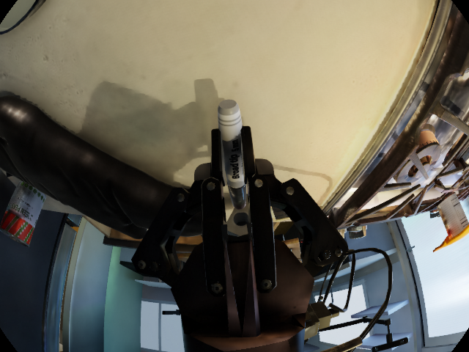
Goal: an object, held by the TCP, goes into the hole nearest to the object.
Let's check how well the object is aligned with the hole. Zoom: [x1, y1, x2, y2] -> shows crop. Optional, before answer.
[190, 130, 290, 230]
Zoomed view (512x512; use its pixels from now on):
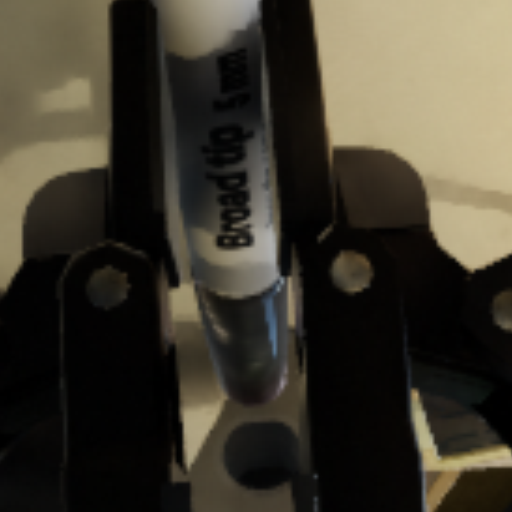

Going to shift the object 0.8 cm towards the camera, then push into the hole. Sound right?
No. Swing the object's tail end 3.0° away from the camera, pivoting on its leading end. Then make that move, and guide it straight in.
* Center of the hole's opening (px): (262,453)
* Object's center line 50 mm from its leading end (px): (239,262)
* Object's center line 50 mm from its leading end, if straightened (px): (236,251)
